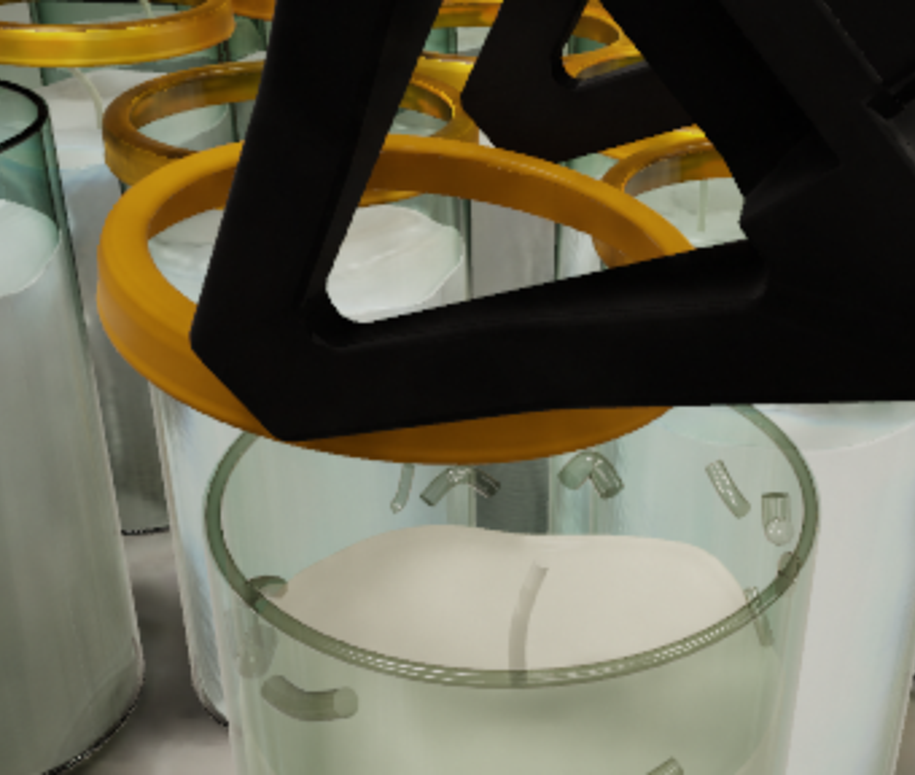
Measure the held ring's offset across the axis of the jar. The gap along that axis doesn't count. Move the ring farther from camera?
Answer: No
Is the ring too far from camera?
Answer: Yes
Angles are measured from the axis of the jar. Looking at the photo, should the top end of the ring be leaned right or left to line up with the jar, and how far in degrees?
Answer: Left, 6°
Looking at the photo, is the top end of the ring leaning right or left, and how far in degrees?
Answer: Right, 6°
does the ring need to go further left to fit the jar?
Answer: no
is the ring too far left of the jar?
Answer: yes
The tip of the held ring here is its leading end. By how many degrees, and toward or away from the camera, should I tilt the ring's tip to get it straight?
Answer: 2 degrees, toward the camera.
